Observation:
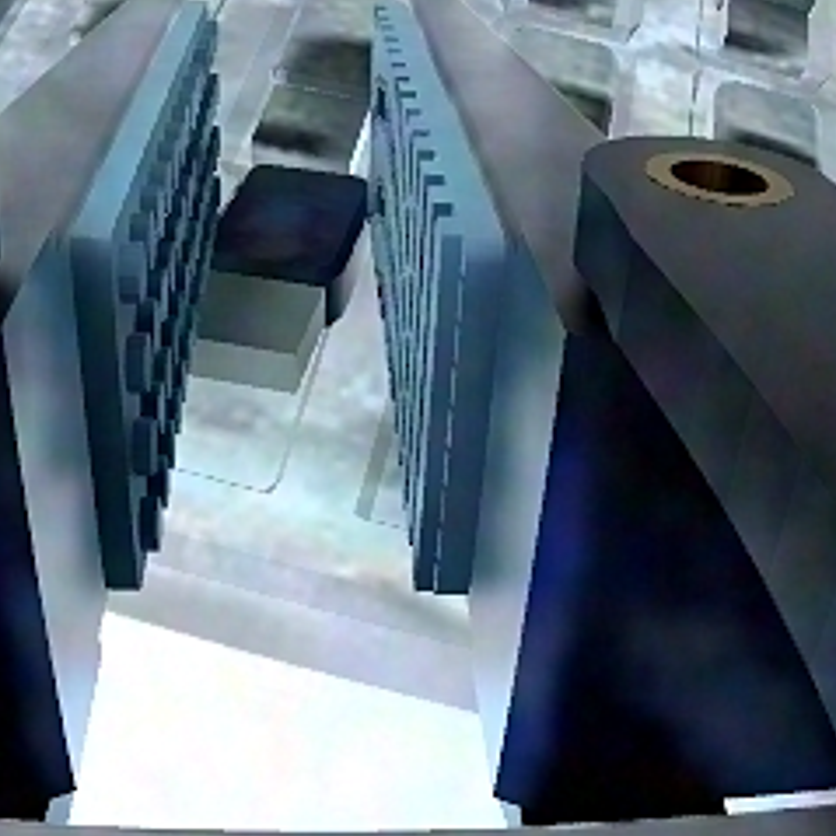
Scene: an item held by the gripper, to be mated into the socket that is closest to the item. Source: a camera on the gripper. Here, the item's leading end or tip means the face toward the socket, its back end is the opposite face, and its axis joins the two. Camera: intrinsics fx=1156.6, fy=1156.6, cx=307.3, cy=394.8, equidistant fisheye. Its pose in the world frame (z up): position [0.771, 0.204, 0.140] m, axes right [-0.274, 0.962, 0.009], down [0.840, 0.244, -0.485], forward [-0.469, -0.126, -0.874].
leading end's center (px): [276, 300]
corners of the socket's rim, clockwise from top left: [199, 183], [365, 220], [276, 494], [88, 443]
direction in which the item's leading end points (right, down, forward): [0.00, 0.75, 0.66]
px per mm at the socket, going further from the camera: 8.0
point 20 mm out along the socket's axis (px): [224, 206]
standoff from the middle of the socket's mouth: 7.7 mm
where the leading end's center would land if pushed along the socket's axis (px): [277, 341]
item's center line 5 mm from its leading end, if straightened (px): [275, 270]
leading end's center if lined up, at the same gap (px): [230, 283]

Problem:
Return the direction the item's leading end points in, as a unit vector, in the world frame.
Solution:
[0.32, 0.10, -0.94]

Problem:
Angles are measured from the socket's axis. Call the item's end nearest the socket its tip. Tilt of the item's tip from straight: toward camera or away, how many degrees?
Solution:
Toward, 20°

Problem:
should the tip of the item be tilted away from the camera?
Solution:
yes

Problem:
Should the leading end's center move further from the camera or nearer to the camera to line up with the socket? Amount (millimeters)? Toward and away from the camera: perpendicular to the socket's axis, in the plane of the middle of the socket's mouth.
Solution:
further, 2.3 mm

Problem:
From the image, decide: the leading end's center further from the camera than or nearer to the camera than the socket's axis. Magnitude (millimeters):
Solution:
nearer, 2.3 mm

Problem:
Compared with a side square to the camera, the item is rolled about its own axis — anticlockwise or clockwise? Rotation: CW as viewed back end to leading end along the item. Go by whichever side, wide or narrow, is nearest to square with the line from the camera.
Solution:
clockwise

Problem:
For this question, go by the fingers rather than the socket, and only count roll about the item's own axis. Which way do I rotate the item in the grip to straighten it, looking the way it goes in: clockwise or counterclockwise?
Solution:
counterclockwise

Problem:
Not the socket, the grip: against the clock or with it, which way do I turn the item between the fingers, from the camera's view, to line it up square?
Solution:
against

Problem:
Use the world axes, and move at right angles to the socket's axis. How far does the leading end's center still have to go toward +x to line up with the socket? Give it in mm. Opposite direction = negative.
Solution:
-0.7

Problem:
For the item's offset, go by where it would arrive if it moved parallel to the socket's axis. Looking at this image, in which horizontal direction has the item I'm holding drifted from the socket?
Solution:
To the right.

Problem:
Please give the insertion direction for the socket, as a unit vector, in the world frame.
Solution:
[0.00, 0.00, -1.00]

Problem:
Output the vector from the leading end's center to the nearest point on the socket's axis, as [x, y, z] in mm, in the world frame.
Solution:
[-0.7, -4.9, 0.0]
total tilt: 20°
